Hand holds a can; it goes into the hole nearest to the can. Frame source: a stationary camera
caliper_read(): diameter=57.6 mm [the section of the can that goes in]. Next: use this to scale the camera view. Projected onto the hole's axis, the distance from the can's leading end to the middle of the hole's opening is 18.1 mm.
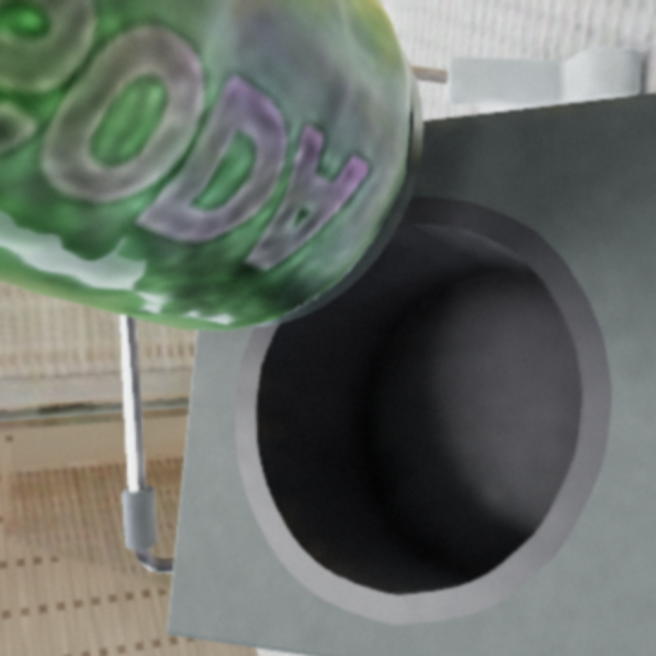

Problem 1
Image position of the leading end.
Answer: x=271, y=158

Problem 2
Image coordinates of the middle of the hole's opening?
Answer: x=405, y=404

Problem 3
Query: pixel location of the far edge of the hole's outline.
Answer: x=268, y=345

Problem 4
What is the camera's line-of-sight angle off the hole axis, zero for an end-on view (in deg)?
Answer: 30.7°

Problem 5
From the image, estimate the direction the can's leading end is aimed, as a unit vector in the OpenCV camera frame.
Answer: [0.37, 0.15, 0.92]

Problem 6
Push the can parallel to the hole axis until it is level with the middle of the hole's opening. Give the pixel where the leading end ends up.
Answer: x=339, y=195

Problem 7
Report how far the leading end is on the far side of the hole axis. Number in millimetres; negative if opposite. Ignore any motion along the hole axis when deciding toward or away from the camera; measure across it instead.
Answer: 26

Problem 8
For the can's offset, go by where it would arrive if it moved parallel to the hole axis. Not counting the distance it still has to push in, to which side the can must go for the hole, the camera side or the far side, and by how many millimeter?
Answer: To the camera side, 26 mm.

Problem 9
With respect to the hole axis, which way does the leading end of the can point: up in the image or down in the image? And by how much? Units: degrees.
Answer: Down, 1.1°

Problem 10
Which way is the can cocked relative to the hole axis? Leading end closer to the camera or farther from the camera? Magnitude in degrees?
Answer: Farther, 1.0°

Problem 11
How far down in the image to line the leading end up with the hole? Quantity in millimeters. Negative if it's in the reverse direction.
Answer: 28

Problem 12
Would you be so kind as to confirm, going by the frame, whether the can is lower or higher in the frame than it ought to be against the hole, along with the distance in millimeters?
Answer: Higher, 28 mm
